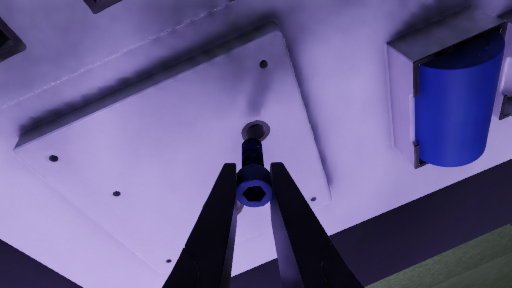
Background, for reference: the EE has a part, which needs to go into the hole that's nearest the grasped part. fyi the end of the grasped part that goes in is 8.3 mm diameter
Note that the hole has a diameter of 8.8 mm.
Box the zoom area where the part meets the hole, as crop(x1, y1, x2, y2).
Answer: crop(200, 100, 310, 210)
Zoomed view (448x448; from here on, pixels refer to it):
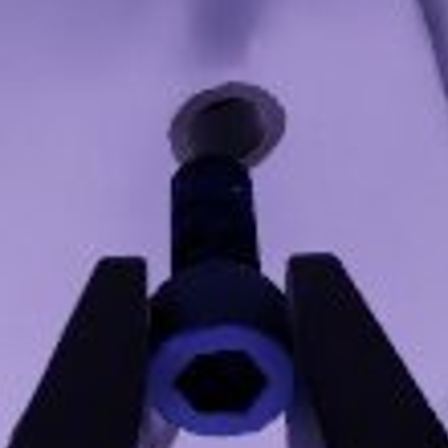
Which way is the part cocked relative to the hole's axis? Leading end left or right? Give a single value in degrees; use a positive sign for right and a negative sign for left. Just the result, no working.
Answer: 11
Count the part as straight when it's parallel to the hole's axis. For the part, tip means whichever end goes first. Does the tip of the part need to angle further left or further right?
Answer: Further left
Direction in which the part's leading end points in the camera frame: [-0.02, -0.56, 0.83]
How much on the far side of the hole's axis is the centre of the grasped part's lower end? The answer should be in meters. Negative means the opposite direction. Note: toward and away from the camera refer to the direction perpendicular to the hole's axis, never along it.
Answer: -0.005
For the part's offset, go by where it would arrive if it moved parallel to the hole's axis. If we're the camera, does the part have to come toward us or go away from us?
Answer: away from us
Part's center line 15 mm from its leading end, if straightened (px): (248, 288)
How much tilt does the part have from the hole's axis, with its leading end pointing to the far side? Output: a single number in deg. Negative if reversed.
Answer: 8
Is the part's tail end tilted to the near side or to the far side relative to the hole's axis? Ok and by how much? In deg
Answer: 8 degrees to the near side
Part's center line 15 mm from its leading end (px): (212, 280)
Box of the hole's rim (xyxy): [187, 97, 266, 163]
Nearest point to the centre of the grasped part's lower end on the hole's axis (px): (258, 209)
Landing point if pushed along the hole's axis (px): (182, 107)
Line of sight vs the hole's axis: 39 degrees
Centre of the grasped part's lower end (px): (211, 185)
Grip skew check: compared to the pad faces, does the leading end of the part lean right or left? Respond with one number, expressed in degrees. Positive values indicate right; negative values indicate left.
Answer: 2
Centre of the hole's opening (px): (227, 131)
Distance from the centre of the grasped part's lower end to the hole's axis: 0.006 m
